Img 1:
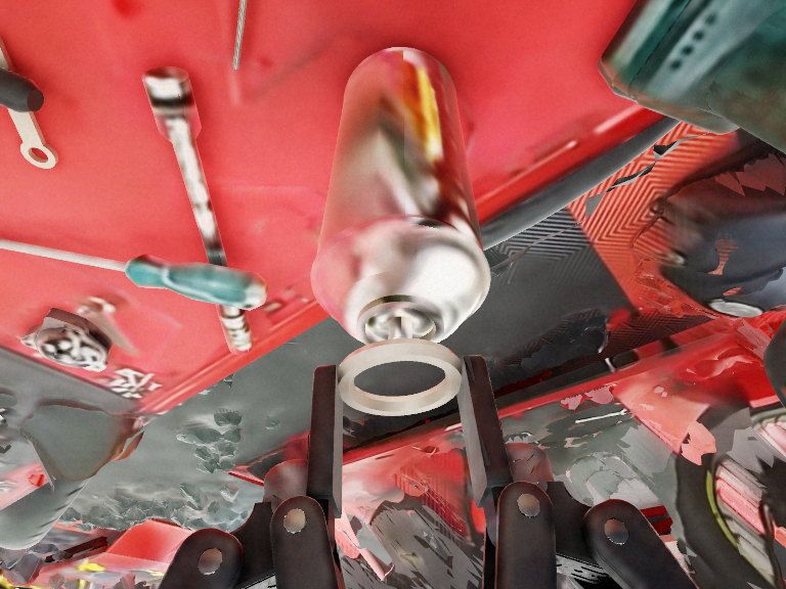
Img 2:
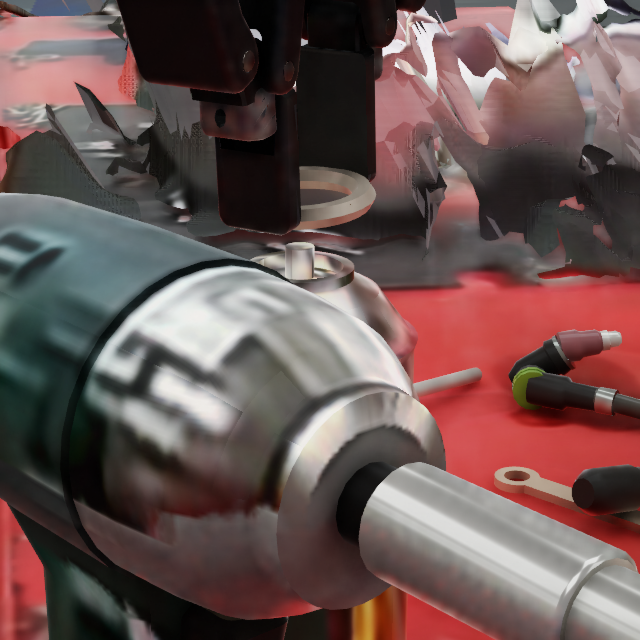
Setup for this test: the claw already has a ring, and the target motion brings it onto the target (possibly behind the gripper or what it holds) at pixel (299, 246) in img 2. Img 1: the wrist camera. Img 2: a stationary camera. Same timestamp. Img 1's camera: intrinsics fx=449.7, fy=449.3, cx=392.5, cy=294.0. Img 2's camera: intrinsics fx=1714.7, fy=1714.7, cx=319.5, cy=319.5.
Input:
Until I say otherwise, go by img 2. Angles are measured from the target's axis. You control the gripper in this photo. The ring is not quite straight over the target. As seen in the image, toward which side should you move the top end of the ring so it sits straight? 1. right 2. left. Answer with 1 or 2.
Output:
1

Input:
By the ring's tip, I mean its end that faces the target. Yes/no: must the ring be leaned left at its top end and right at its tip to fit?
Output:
no

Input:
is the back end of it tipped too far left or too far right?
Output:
left

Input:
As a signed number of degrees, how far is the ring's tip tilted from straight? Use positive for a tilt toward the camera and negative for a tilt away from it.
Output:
-3°
